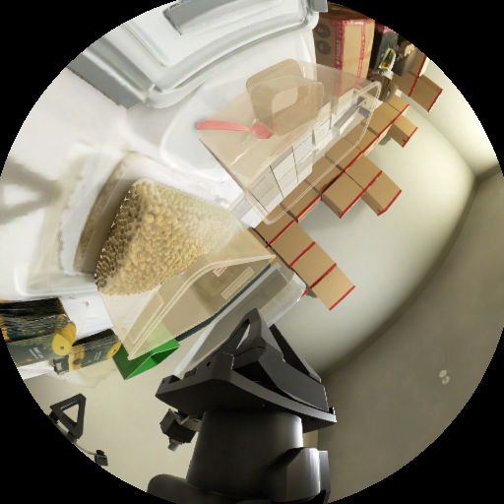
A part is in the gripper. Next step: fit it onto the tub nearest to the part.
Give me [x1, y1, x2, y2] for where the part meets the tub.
[30, 140, 340, 450]
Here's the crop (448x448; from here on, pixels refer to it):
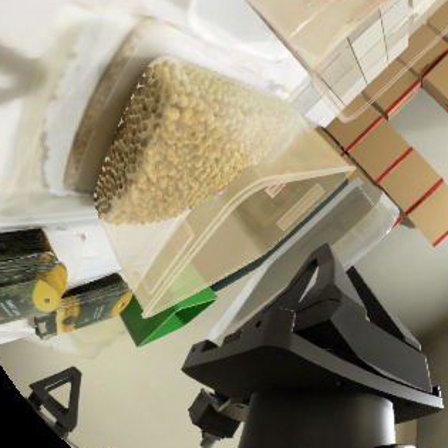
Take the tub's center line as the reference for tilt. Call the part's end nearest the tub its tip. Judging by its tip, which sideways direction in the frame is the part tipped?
Left
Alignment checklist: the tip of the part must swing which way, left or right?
right
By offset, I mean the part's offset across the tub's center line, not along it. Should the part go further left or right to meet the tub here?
left
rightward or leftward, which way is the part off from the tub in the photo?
rightward
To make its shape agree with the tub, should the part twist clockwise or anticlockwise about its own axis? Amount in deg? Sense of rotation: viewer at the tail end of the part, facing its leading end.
Anticlockwise, 13 degrees
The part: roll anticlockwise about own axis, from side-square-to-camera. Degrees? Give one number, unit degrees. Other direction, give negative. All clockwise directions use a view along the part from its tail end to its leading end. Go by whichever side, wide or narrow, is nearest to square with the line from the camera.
19
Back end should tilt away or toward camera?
toward
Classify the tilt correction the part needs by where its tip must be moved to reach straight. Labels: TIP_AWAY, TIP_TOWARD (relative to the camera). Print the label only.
TIP_AWAY
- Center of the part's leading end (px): (295, 246)
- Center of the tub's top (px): (262, 238)
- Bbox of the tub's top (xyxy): [138, 166, 359, 322]
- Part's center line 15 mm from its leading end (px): (304, 255)
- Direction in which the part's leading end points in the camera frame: [-0.69, -0.72, 0.05]
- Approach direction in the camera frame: [-0.65, -0.73, 0.23]
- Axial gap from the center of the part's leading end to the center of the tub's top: 28.7 mm
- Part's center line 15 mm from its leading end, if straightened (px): (303, 255)
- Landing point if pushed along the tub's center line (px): (279, 227)
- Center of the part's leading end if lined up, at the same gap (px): (278, 258)
